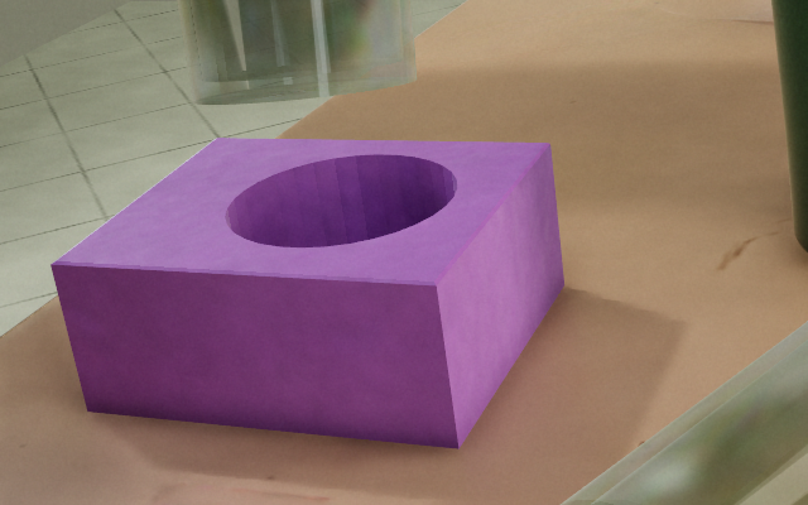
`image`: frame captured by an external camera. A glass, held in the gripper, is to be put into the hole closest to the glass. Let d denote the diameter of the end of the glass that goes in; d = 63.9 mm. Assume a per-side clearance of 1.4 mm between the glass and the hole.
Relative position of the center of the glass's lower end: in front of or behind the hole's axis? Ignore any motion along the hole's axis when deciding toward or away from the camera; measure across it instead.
in front
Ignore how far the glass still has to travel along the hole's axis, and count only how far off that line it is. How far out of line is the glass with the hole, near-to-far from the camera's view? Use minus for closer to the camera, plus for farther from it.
-1.7 mm
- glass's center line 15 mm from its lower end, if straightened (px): (296, 37)
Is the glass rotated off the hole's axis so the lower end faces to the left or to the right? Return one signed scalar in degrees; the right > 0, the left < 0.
-3
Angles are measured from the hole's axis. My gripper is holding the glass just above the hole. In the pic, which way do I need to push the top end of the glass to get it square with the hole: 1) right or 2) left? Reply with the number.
2
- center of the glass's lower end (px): (305, 90)
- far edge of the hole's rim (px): (334, 158)
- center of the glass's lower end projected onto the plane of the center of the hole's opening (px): (324, 203)
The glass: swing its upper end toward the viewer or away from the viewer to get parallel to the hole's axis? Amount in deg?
toward, 13°
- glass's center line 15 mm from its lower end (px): (299, 35)
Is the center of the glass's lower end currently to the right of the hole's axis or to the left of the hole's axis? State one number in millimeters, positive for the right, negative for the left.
-5.1
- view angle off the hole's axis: 68°
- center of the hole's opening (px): (341, 198)
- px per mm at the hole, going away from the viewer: 1.3
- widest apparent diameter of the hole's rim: 234 px
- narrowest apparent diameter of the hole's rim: 86 px
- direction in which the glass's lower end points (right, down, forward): [0.10, 0.98, 0.18]
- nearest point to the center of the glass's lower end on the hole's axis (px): (323, 85)
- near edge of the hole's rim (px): (349, 243)
